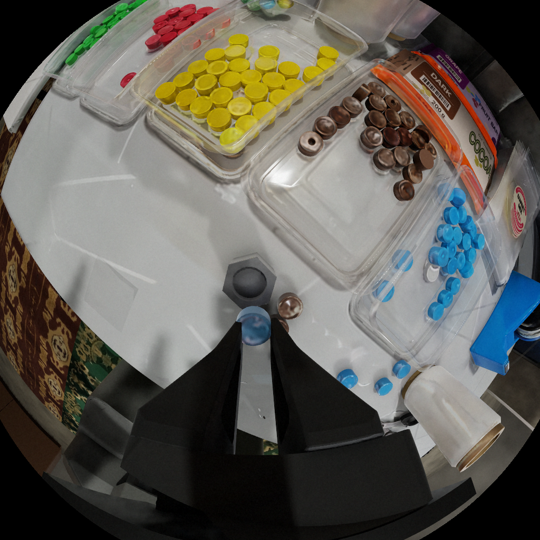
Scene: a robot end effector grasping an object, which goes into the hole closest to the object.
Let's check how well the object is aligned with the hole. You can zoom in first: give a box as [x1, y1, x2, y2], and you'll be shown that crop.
[200, 240, 340, 380]
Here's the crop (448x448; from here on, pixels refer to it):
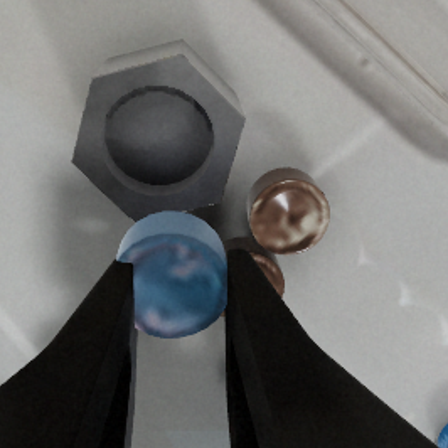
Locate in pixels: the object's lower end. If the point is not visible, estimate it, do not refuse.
(171, 259)
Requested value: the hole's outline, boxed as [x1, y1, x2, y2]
[100, 85, 214, 195]
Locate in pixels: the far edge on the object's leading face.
(167, 306)
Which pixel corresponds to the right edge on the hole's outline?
(214, 147)
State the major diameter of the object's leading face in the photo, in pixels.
108
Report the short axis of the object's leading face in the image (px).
97
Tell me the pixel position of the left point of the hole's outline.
(100, 135)
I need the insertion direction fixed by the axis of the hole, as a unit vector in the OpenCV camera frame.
[-0.05, -0.19, 0.98]
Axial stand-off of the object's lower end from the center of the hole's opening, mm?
Can't tell exactly from nearly end-on: probably 16 to 30 mm. A look from the side would help.
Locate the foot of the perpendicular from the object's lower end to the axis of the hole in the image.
(151, 174)
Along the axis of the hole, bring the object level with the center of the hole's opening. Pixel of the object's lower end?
(173, 216)
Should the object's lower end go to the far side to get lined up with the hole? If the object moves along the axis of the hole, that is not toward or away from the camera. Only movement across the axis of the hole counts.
no
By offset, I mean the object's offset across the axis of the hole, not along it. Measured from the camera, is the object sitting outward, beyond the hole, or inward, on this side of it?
Outward
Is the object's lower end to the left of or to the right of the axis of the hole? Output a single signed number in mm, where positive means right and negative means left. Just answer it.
4.9
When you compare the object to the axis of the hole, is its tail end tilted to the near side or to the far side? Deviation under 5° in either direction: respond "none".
none
